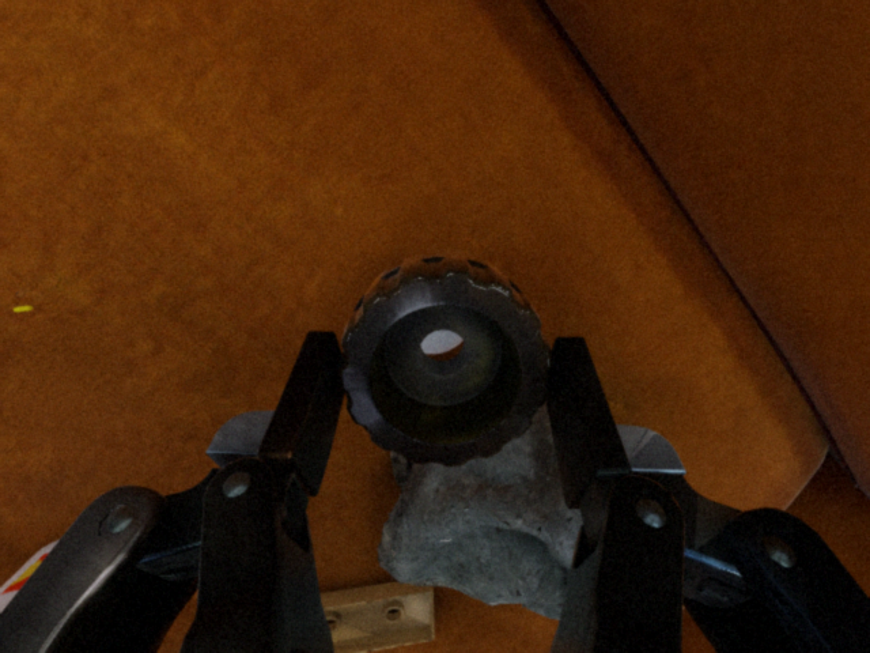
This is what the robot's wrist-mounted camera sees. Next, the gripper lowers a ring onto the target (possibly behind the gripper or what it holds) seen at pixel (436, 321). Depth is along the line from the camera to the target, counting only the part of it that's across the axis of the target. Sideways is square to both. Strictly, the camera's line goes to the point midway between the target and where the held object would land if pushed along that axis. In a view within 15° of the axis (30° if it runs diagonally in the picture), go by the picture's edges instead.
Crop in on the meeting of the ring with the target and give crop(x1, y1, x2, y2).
crop(290, 170, 540, 420)
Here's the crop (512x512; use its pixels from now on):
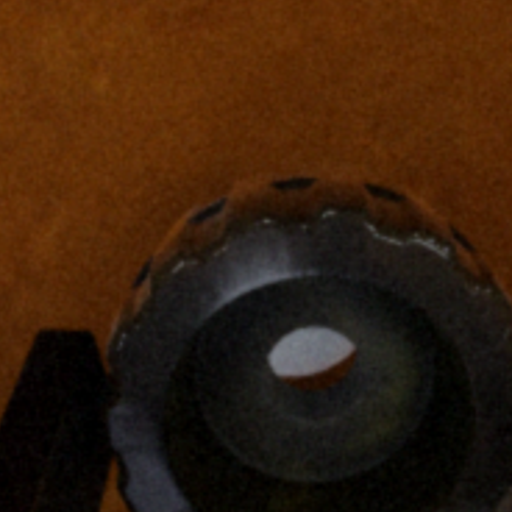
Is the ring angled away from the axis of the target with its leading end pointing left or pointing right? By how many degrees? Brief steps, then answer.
Leading end at (311,346)
30 mm back along its center line: (319,423)
If it were straight, that would be at (343,421)
The difference has a component of 23.1 px left
At about 7.55 px/mm, that's 23.1 / 7.55 = 3.1 mm
Its tail end leans asin(3.1 / 30) = 6° that way, so its leading end points right
Final answer: Right, 6°
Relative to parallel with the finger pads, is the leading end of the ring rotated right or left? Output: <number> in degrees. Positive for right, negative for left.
-3
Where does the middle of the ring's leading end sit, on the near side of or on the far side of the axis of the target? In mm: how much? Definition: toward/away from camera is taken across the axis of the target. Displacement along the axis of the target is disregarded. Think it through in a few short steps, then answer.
Leading end at (311,346), target at (301,310)
Gap along the axis ≈ 8.7 mm
Pushed straight on, it lands at (305,331)
Its miss has a component of 20.2 px to the far side
Scale that way ≈ 5.2 px/mm
Offset = 20.2 / 5.2 = 3.9 mm
Final answer: Far side, 3.9 mm
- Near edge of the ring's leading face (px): (238,178)
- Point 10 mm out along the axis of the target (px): (309,327)
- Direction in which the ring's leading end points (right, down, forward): [-0.01, -0.30, 0.95]
